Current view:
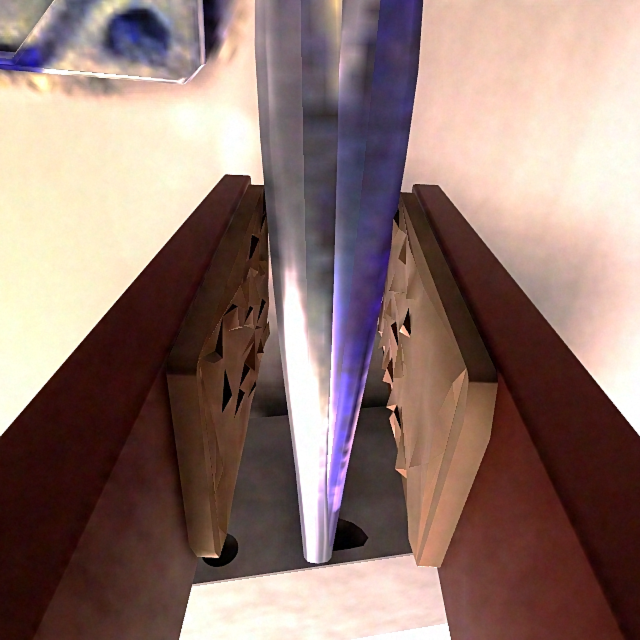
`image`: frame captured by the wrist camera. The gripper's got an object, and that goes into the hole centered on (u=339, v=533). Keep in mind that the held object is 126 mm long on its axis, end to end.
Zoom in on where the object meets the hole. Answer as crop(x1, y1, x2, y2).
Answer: crop(180, 380, 440, 640)
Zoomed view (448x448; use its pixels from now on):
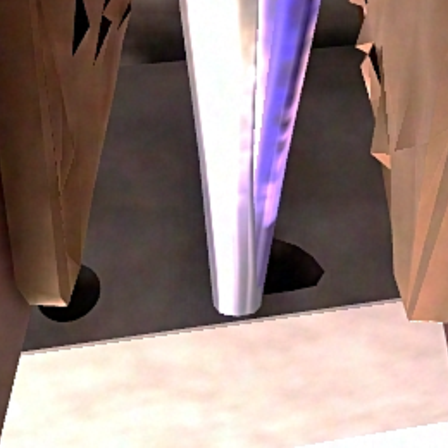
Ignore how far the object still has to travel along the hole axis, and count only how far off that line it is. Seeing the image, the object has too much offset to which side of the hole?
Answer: The left
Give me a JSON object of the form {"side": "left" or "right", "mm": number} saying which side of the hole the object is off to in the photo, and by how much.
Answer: {"side": "left", "mm": 4.7}
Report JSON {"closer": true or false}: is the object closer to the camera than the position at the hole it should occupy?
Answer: {"closer": true}
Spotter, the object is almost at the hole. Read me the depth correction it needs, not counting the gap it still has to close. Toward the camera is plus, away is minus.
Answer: -10.9 mm
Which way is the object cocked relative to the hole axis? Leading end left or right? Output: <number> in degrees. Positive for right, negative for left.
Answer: 0.5
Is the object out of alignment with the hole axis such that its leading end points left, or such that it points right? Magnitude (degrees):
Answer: right, 0.5°
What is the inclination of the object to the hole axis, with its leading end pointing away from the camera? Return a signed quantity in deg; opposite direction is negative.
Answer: 1.2
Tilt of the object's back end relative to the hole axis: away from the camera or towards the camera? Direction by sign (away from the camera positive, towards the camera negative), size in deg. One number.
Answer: -1.2
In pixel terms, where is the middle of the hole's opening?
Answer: (275, 264)
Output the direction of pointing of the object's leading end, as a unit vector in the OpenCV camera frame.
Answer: [-0.02, 0.84, 0.54]
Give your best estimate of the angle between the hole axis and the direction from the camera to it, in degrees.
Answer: 34.7°
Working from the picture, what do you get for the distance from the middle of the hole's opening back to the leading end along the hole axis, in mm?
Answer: 6.8 mm
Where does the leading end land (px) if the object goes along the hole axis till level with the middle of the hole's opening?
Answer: (235, 335)
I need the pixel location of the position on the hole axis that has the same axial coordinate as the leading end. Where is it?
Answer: (277, 233)
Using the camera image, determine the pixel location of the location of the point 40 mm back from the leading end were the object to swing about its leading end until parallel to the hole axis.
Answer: (249, 71)
